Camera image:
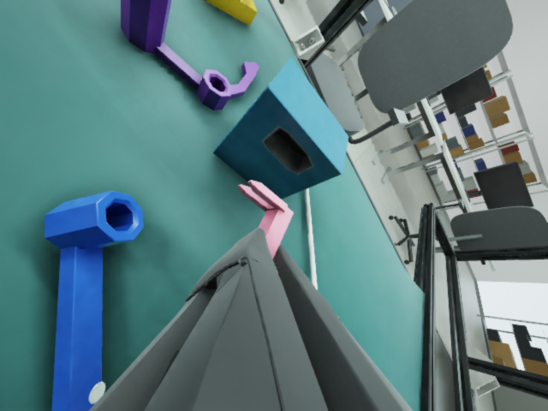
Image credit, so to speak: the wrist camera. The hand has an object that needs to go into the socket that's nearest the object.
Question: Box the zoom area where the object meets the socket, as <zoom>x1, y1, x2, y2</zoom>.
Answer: <zoom>190, 100, 370, 280</zoom>
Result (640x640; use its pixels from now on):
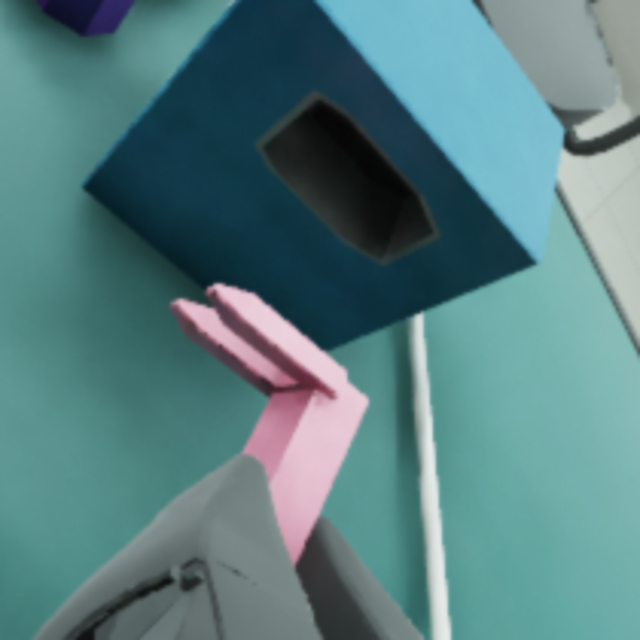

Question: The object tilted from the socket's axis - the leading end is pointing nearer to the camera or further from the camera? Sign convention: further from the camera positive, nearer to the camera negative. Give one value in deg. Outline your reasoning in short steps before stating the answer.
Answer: Leading end at (277, 347)
10 mm back along its center line: (240, 416)
If it were straight, that would be at (247, 412)
The difference has a component of 7.9 px further from the camera
At about 4.09 px/mm, that's 7.9 / 4.09 = 1.9 mm
Its rear end leans asin(1.9 / 10) = 11° that way, so its leading end points nearer to the camera
So: -11

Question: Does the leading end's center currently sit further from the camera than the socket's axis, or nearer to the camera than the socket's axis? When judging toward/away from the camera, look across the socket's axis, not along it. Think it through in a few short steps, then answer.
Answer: Leading end at (277, 347), socket at (350, 189)
Gap along the axis ≈ 34.1 mm
Pushed straight in, it lands at (353, 178)
Its miss has a component of 11.4 px nearer to the camera
Scale that way ≈ 5.25 px/mm
Offset = 11.4 / 5.25 = 2.2 mm
So: Nearer

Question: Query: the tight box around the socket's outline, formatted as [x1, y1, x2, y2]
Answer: [266, 104, 432, 258]

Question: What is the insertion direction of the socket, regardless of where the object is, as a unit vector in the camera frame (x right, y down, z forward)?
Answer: [0.32, -0.77, 0.55]

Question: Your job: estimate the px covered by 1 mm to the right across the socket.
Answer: 6.5

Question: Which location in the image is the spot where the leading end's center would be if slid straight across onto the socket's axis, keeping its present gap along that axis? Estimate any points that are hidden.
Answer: (275, 357)
